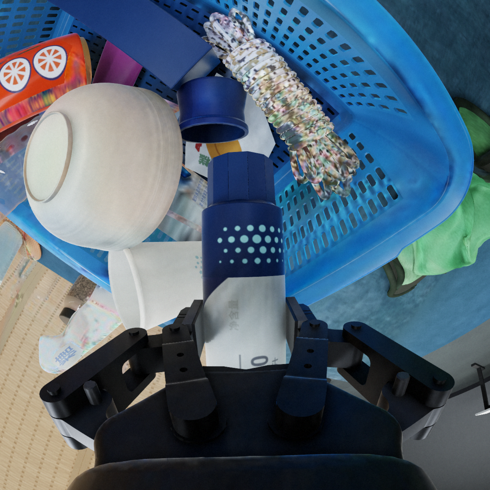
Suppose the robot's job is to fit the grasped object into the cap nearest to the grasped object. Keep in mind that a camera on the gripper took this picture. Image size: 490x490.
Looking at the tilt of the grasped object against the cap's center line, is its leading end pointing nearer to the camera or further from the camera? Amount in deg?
14° further

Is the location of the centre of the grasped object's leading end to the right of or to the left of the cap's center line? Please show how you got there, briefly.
Leading end at (240, 165), cap at (211, 134)
Gap along the axis ≈ 22.2 mm
Pushed straight in, it lands at (239, 132)
Its miss has a component of 27.7 px to the right
Scale that way ≈ 1.54 px/mm
Offset = 27.7 / 1.54 = 18.0 mm
Final answer: right

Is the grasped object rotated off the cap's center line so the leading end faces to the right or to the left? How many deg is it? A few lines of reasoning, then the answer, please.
Leading end at (240, 165)
50 mm back along its center line: (242, 243)
If it were straight, that would be at (243, 243)
The difference has a component of 1.6 px to the left
At about 1.61 px/mm, that's 1.6 / 1.61 = 1.0 mm
Its back end leans asin(1.0 / 50) = 1° that way, so its leading end points to the right
Final answer: 1° right
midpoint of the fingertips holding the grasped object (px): (244, 316)
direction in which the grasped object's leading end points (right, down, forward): [-0.03, -1.00, 0.09]
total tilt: 14°
